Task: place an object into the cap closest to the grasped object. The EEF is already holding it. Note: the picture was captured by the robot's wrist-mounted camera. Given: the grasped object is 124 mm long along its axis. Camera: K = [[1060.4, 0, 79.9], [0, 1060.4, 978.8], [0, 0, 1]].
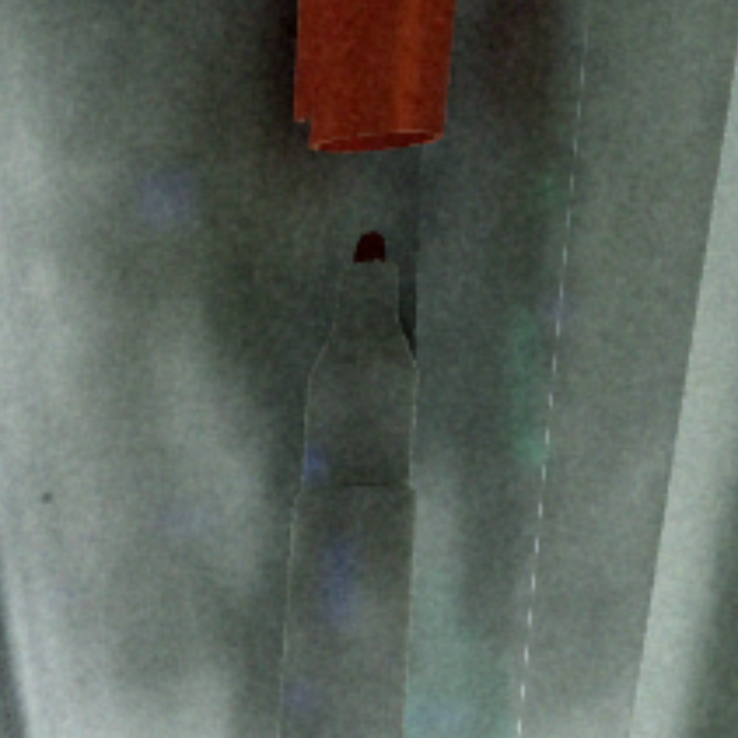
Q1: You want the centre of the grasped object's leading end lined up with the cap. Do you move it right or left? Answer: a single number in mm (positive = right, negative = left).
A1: -0.3

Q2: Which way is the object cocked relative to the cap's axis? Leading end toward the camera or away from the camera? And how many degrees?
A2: Away, 16°

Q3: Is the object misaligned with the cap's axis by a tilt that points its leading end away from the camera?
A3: Yes

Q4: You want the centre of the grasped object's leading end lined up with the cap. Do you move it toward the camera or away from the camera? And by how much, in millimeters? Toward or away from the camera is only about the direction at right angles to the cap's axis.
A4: Unclear from this view: probably between 7.0 mm toward and 6.0 mm away. A closer look or another angle would help.

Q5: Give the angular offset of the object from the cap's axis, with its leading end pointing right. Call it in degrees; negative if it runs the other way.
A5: -1
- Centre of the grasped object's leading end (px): (371, 233)
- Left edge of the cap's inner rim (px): (316, 147)
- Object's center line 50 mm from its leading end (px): (345, 652)

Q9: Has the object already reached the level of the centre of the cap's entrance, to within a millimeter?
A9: No
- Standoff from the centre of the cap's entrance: 9.3 mm
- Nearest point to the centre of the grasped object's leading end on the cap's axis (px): (368, 234)
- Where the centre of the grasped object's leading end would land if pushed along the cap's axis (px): (378, 139)
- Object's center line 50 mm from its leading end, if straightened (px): (338, 641)
